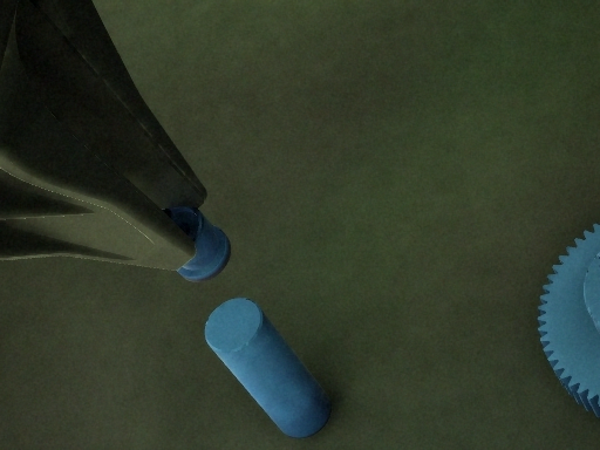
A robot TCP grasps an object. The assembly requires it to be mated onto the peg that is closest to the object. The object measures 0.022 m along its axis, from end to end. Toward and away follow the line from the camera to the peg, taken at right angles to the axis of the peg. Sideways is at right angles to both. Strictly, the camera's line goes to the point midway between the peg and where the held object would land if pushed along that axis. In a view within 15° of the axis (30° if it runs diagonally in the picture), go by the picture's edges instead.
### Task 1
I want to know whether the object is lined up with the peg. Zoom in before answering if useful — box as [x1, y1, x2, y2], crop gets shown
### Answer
[140, 180, 330, 370]
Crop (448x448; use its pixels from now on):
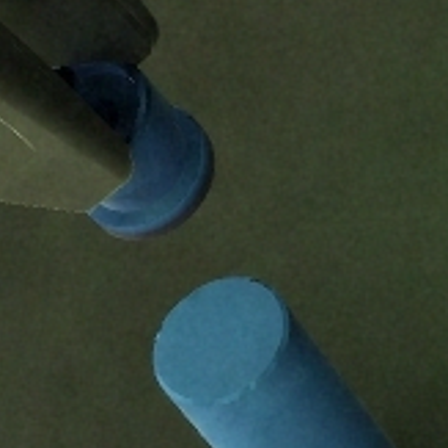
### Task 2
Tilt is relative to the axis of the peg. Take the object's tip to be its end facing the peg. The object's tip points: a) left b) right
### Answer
b
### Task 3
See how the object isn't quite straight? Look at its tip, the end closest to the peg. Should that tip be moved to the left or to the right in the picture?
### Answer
Left
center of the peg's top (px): [218, 338]
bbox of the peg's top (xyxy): [151, 274, 286, 404]
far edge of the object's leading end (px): [116, 133]
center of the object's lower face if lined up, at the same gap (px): [107, 201]
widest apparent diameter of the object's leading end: 142 px
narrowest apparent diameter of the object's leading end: 114 px
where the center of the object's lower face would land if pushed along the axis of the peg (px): [261, 316]
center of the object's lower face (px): [152, 177]
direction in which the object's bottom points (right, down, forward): [0.37, 0.43, 0.82]
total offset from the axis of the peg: 5 mm
